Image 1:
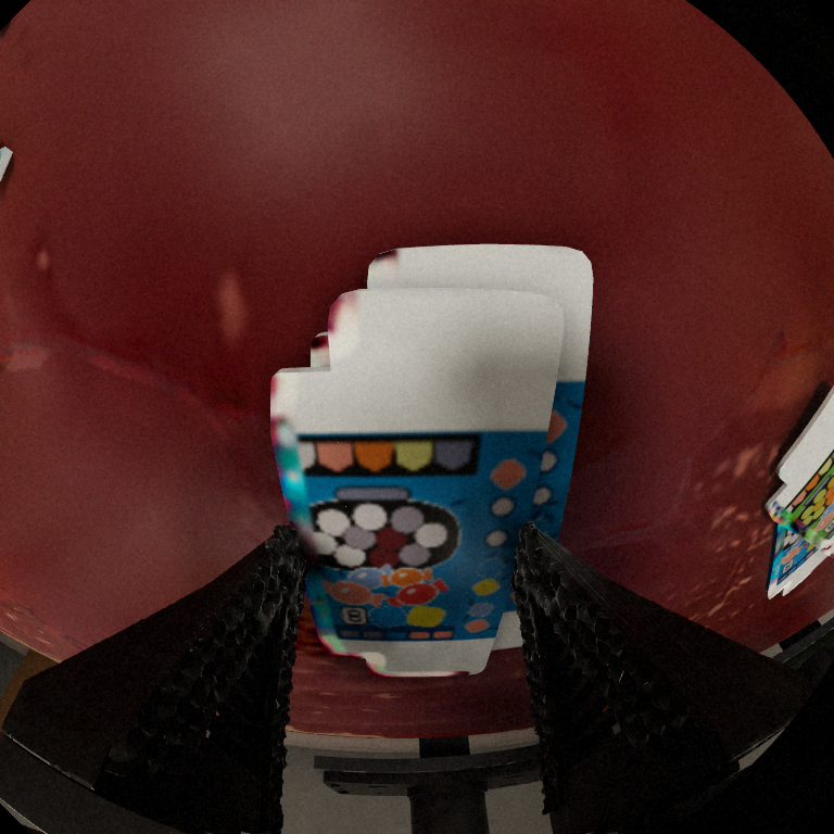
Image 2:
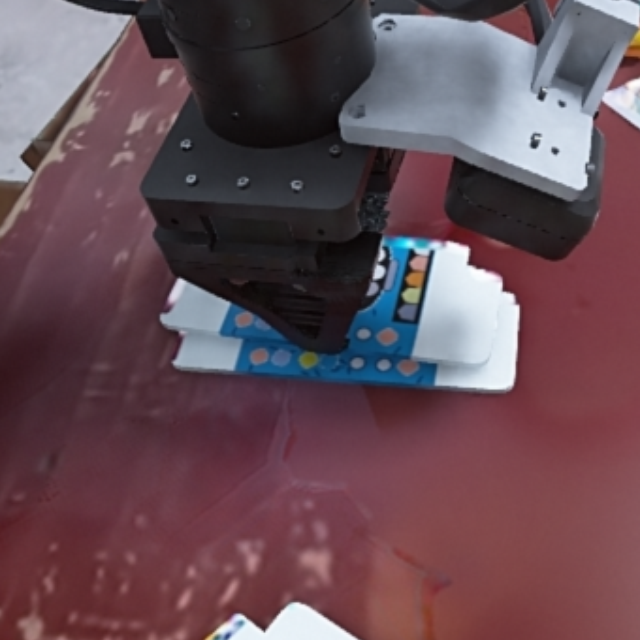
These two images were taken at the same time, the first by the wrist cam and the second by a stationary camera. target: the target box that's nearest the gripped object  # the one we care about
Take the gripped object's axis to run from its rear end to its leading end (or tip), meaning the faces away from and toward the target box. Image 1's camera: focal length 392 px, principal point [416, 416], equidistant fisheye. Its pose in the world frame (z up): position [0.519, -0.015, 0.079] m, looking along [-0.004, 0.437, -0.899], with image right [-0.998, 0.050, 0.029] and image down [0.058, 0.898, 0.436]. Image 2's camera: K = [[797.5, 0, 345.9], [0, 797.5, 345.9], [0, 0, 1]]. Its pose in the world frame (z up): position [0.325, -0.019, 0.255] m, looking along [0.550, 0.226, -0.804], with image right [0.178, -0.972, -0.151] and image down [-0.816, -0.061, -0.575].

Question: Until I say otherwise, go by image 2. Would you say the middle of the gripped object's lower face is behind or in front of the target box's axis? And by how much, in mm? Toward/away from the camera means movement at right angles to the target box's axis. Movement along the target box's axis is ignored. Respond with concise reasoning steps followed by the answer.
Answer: Image 2: leading end at [333, 289], target box at [345, 315]
Image 1: leading end at [408, 555], target box at [453, 530]
Let g be the gap along the axis, d the offset away from image 2's camera, and s the offset to the right in image 2
s ≈ -2.3 mm
In image 2 it looks 11.6 mm out along the axis: 0.62 g + 0.78 d = 11.6
In image 1 it looks -13.0 mm across the axis (right is positive): -0.97 d - 0.26 s = -13.0
Solving: g = 1.1 mm, d = 14.0 mm
Answer: behind, 14.0 mm
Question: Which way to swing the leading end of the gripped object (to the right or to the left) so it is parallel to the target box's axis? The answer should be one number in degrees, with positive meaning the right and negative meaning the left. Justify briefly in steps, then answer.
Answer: Leading end at [333, 289]
10 mm back along its center line: [329, 274]
If it were straight, that would be at [329, 274]
The difference has a component of 0.0 px to the right
At about 2.49 px/mm, that's 0.0 / 2.49 = 0.0 mm
Its rear end leans asin(0.0 / 10) = 0° that way
Answer: 0
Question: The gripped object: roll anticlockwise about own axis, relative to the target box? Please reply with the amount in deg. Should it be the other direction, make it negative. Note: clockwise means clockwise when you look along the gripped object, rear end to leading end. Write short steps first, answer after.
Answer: Across its leading end, its midline runs from [183, 274] to [499, 307]
Matched to the target box, that would run from [180, 282] to [501, 297]
So it's rolled about 4° clockwise
Answer: -4
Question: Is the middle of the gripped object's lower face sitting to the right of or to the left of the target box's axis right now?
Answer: left
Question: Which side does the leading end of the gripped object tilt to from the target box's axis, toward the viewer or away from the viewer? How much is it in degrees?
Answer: 0°
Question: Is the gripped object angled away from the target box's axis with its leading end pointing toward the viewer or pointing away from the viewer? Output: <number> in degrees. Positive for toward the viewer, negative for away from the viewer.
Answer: 0
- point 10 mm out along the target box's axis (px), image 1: [457, 557]
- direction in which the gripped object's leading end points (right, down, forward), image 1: [-0.02, -0.44, 0.90]
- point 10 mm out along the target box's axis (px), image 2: [341, 300]
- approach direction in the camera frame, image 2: [0.15, 0.57, 0.80]
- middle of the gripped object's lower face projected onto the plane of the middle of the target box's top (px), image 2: [333, 291]
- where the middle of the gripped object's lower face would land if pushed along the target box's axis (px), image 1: [407, 552]
